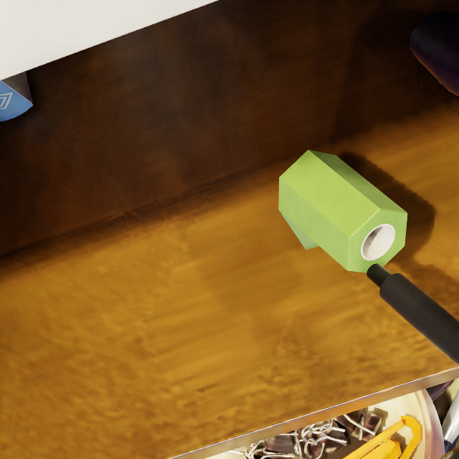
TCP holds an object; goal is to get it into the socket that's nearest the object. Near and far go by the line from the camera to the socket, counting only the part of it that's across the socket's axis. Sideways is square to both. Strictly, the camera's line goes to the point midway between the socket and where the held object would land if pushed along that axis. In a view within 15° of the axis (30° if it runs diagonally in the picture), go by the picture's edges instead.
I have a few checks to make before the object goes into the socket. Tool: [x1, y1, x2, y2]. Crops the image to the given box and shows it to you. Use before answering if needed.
[290, 200, 450, 360]
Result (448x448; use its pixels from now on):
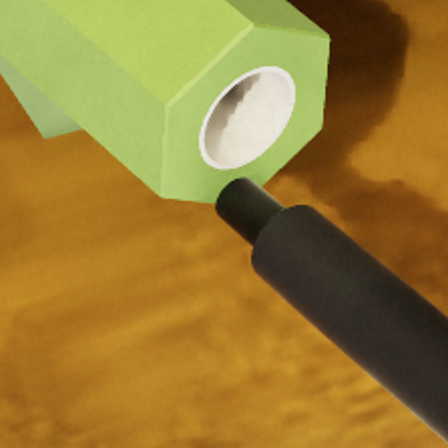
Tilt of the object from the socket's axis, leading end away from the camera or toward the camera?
Away
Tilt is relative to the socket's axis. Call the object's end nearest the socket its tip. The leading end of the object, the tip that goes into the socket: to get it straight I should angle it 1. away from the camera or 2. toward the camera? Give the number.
2
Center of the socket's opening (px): [247, 118]
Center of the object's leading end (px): [233, 197]
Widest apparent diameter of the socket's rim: 110 px
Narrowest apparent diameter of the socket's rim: 65 px
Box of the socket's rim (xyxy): [204, 71, 290, 164]
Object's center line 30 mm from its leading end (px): [392, 333]
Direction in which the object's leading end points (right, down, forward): [-0.53, -0.49, 0.69]
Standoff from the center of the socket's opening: 3.2 mm
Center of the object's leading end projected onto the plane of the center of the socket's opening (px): [217, 182]
